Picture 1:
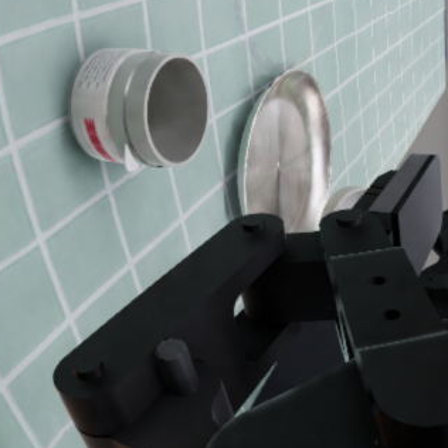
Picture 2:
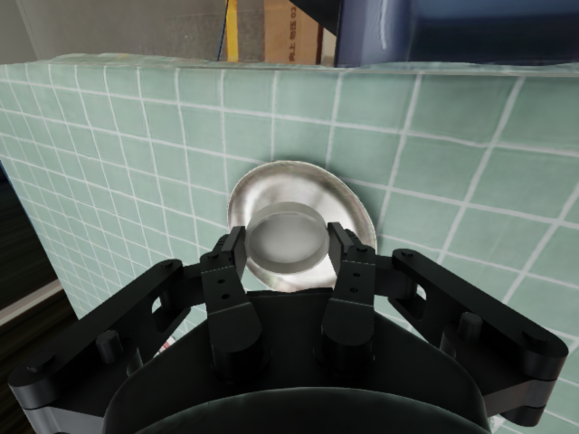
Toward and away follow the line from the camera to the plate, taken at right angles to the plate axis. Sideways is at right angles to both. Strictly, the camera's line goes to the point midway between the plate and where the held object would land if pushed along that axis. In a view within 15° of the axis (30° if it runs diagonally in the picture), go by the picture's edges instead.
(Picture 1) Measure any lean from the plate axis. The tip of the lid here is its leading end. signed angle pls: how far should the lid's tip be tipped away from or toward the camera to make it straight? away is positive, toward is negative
-28°

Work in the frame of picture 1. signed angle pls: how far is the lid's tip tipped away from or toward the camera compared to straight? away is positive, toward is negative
+28°

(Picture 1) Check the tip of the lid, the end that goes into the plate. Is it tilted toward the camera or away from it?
Away from it

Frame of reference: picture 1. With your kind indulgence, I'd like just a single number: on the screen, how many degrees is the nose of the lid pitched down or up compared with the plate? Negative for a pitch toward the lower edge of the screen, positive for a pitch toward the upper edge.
+6°

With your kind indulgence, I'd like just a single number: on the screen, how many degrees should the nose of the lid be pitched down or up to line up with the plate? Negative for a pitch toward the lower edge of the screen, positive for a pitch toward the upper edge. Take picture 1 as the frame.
-6°

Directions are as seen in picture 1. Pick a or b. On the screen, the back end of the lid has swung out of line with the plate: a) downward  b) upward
a

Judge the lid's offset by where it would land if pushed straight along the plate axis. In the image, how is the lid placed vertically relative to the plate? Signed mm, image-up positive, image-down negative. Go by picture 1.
-32.7 mm
